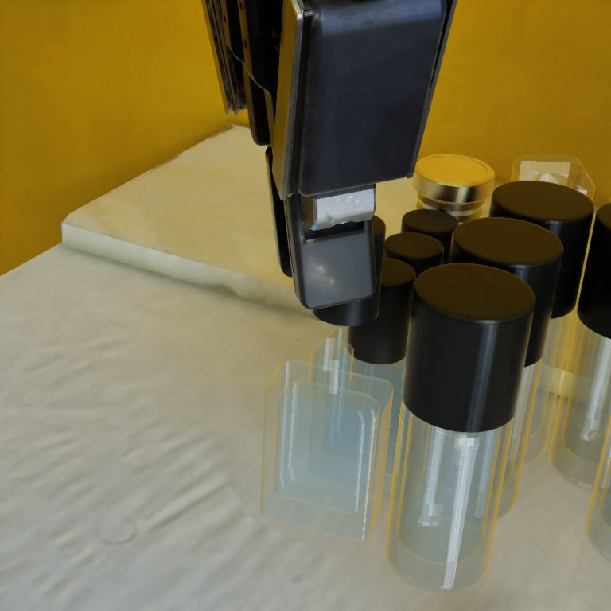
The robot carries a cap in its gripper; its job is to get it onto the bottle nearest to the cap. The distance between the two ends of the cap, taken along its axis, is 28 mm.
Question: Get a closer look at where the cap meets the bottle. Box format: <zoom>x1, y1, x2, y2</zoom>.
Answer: <zoom>270, 280, 400, 410</zoom>
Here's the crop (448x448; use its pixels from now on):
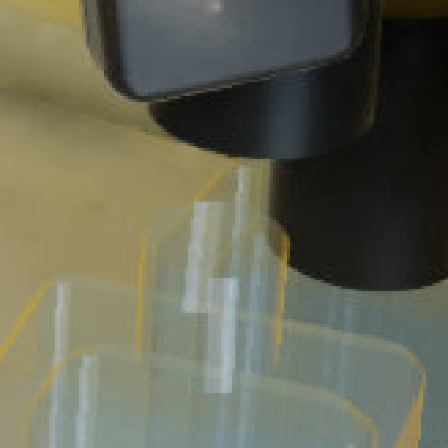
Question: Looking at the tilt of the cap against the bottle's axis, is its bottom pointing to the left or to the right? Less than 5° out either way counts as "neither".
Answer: neither
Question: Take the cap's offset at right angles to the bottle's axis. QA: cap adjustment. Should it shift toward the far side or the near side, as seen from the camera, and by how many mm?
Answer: Near side, 1.9 mm
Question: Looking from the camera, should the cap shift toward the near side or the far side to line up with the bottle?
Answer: Near side
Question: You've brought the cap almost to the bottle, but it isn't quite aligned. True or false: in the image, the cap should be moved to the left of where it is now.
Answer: True
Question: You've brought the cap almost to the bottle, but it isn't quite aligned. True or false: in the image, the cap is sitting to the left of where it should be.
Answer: False
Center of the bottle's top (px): (215,238)
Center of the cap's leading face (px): (259,105)
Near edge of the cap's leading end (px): (256,159)
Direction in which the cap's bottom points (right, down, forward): [-0.05, 0.89, 0.45]
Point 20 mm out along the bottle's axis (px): (230,30)
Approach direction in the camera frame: [-0.05, 0.87, 0.49]
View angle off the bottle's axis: 59°
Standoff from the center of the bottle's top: 12.2 mm
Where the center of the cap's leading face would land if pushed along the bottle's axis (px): (250,229)
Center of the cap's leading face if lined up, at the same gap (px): (224,113)
